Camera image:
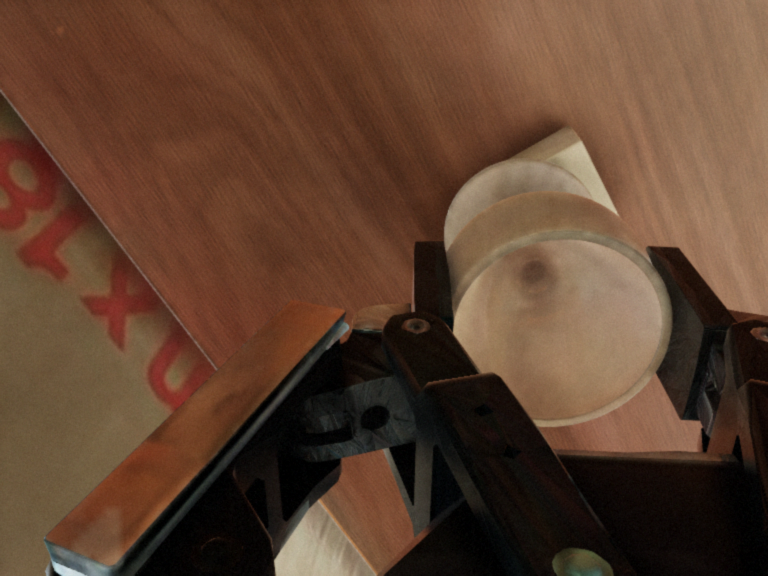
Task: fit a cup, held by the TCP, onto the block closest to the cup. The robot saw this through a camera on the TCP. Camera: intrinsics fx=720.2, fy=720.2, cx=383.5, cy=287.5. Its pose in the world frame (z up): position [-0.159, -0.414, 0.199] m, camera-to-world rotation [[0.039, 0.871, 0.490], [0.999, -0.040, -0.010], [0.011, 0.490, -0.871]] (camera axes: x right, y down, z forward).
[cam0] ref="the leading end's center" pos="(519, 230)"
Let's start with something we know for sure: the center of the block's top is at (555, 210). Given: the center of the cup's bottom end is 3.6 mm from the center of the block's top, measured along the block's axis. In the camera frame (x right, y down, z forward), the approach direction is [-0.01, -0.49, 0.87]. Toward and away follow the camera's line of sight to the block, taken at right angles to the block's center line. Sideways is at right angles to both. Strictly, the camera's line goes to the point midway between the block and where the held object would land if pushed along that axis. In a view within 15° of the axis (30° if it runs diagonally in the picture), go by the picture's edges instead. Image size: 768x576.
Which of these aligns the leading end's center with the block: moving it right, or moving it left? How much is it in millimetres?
Right, 10.9 mm

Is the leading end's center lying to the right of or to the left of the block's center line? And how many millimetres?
Left, 10.9 mm

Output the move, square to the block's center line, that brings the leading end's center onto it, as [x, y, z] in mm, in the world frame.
[-3.9, 10.3, 0.0]

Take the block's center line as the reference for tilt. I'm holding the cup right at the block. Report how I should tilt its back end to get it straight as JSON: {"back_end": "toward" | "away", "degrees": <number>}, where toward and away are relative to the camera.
{"back_end": "away", "degrees": 4}

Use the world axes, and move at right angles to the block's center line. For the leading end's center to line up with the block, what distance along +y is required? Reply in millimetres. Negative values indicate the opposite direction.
10.3

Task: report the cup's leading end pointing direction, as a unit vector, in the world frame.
[0.05, 0.04, -1.00]

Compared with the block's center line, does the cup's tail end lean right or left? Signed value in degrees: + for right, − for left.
-1

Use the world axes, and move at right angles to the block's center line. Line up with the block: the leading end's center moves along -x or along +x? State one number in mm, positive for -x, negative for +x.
3.9

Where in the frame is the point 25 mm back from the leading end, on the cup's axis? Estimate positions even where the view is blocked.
(533, 268)

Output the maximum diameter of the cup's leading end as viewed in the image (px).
154 px

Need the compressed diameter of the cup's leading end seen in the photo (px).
138 px

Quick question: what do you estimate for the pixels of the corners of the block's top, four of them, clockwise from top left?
(483, 194), (582, 139), (625, 225), (530, 274)

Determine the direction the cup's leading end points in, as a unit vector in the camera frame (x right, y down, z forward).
[0.04, -0.45, 0.89]

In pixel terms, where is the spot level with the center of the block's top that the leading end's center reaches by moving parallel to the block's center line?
(517, 224)

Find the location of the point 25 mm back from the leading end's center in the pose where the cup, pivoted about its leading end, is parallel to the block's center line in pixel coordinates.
(537, 273)

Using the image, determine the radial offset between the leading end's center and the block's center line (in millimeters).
11.0 mm
